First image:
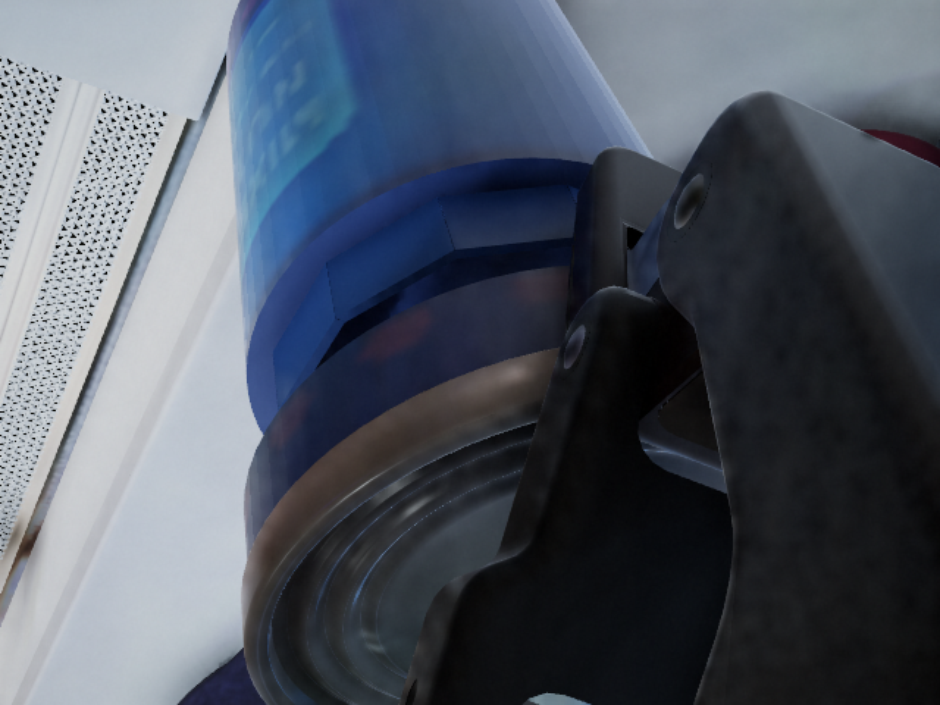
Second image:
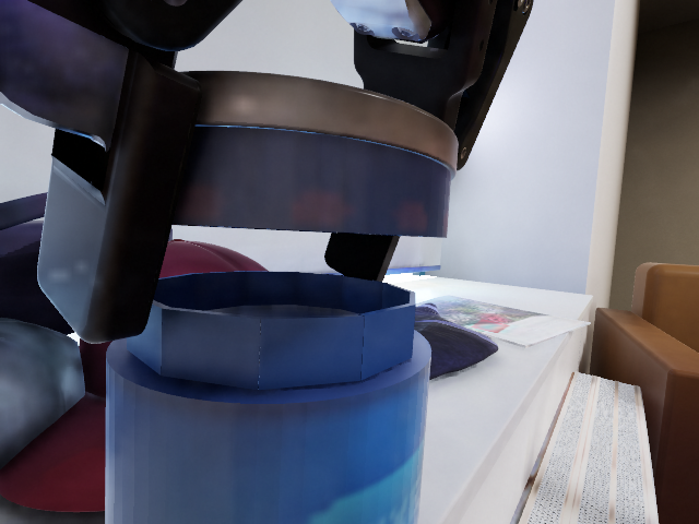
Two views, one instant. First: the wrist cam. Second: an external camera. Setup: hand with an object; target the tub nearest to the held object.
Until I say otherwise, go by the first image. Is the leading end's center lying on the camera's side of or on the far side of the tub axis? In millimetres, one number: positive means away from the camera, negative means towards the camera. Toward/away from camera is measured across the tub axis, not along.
-3.1

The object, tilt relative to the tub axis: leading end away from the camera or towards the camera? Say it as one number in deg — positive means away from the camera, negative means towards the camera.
0.2
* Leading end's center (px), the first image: [526, 485]
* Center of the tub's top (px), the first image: [508, 423]
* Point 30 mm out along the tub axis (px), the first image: [566, 600]
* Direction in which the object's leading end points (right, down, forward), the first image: [-0.21, -0.67, 0.71]
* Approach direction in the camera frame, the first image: [-0.21, -0.68, 0.71]
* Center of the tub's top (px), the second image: [286, 285]
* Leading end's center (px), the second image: [287, 230]
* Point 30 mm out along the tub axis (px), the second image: [290, 163]
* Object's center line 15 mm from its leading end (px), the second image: [290, 166]
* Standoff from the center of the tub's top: 13.7 mm
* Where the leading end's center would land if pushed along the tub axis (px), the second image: [285, 287]
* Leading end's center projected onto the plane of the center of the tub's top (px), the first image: [502, 410]
